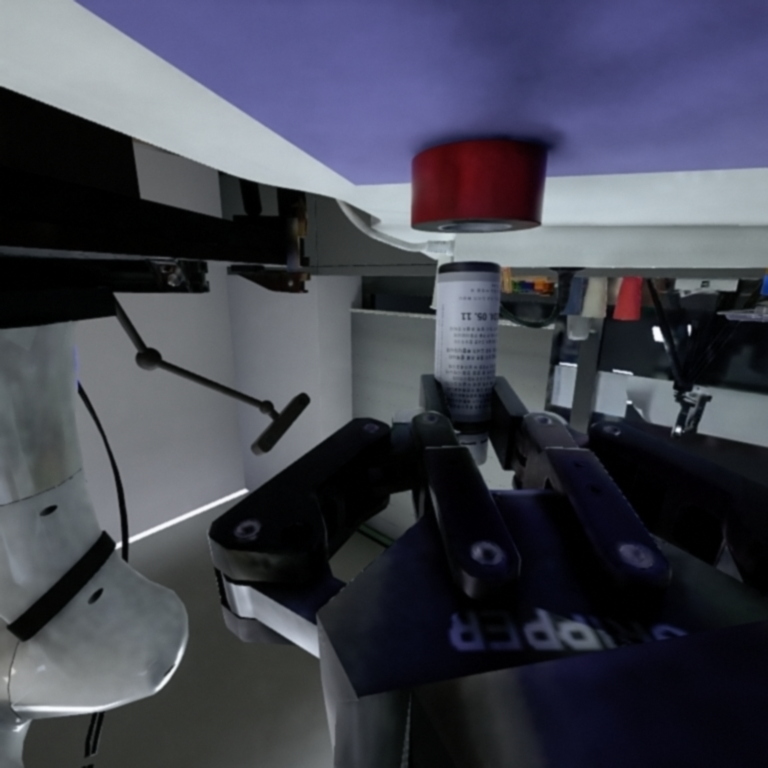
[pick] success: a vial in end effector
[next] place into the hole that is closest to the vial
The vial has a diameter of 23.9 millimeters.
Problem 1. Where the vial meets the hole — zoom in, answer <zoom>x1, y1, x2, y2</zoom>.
<zoom>340, 170, 640, 470</zoom>
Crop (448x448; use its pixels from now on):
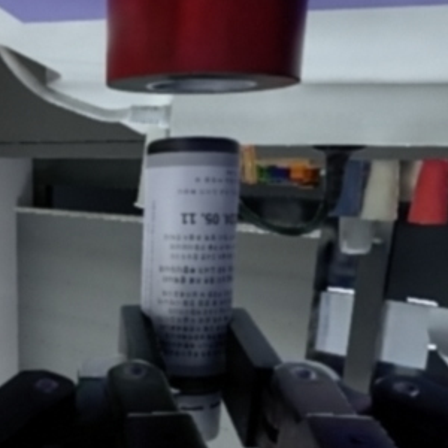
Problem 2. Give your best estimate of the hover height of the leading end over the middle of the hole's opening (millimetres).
14.7 mm
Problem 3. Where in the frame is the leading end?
(193, 141)
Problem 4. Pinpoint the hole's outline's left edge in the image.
(151, 87)
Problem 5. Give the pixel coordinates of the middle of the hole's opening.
(200, 86)
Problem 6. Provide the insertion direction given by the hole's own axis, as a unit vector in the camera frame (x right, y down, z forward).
[0.00, -0.96, -0.27]
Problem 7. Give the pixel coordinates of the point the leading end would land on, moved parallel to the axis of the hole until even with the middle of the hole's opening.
(197, 79)
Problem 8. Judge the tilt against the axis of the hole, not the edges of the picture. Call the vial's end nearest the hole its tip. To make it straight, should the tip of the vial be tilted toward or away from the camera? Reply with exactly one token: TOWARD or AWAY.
TOWARD
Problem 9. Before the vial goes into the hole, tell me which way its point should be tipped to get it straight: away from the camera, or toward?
Toward
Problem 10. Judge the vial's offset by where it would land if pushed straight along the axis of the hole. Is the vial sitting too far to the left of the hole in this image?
Yes
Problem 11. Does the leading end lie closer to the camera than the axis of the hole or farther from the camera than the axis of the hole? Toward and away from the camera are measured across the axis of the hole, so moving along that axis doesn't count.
closer
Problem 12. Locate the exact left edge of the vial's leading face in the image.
(147, 141)
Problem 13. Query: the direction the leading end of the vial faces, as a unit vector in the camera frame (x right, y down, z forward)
[0.01, -0.98, -0.18]
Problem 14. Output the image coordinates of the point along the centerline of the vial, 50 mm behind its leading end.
(184, 332)
